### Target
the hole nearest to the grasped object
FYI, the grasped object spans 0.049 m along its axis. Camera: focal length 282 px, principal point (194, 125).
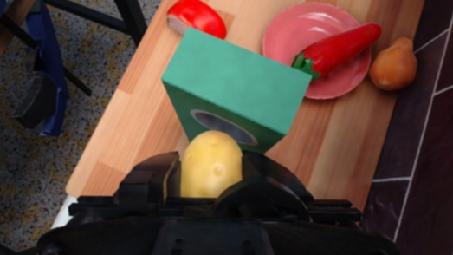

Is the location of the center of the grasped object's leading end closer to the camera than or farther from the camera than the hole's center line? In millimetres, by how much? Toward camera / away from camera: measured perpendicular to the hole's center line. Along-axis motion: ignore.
Unclear from this view: somewhere between 5.0 mm closer and 5.0 mm farther. A closer look or another angle would help.
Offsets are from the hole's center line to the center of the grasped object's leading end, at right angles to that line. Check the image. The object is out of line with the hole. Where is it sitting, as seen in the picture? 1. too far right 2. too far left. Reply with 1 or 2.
2
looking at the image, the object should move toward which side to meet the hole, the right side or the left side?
the right side
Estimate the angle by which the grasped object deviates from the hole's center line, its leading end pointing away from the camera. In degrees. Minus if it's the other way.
2
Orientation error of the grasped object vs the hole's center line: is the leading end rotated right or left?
left
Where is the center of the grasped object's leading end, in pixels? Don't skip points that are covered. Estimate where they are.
(215, 131)
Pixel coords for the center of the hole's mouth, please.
(223, 128)
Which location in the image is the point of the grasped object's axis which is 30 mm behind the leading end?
(211, 191)
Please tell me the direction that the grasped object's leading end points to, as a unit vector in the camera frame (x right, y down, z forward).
[0.08, -0.97, 0.24]
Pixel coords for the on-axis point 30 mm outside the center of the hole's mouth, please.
(197, 182)
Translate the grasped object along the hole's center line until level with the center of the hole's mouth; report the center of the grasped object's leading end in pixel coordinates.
(217, 125)
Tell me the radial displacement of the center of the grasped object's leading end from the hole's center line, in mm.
3.2 mm
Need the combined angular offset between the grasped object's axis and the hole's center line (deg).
22°
